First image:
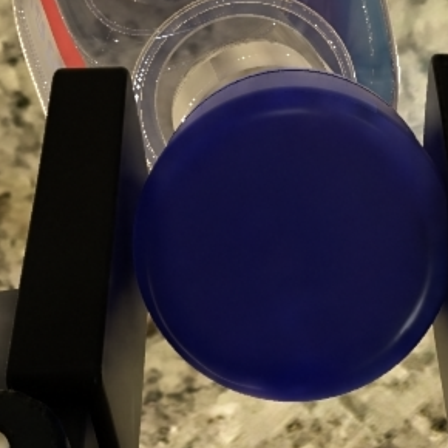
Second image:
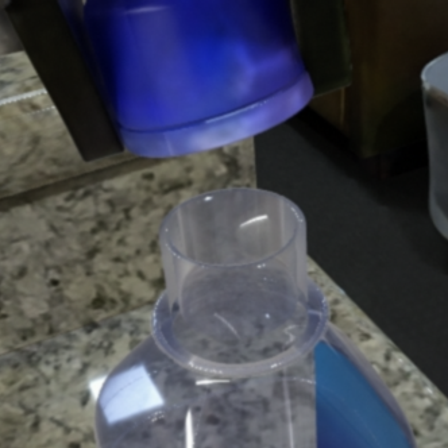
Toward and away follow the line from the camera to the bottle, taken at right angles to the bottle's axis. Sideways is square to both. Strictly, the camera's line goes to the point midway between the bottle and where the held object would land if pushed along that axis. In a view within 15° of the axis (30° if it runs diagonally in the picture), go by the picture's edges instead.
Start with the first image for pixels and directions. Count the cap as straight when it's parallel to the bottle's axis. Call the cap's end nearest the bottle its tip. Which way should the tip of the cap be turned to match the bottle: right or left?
Left

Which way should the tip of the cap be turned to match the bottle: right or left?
Left

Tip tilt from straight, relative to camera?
15° away from the camera.

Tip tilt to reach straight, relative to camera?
15° toward the camera.
